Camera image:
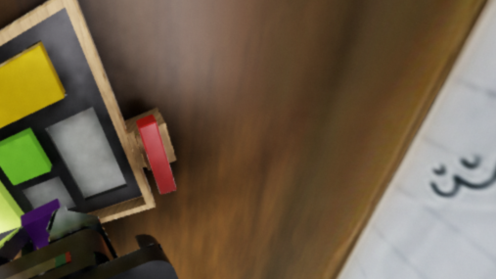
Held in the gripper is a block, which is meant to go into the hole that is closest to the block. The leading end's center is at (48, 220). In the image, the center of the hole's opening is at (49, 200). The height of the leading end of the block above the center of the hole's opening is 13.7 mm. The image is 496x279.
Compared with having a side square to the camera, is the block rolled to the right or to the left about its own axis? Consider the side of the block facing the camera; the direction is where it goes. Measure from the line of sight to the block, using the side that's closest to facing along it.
Left
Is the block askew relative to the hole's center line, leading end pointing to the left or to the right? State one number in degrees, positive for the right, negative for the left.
-11
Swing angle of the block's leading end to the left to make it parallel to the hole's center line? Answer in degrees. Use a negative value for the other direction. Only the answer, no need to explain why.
-11
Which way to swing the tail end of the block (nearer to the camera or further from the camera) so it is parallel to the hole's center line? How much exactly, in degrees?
3° further
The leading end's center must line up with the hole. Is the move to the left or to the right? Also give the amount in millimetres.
1.3 mm left
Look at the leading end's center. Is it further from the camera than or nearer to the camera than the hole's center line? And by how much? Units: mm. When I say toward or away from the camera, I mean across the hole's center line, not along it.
6.3 mm further
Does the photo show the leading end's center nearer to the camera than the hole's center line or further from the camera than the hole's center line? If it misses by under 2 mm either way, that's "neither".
Further
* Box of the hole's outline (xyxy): [19, 176, 78, 221]
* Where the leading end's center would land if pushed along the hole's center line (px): (50, 207)
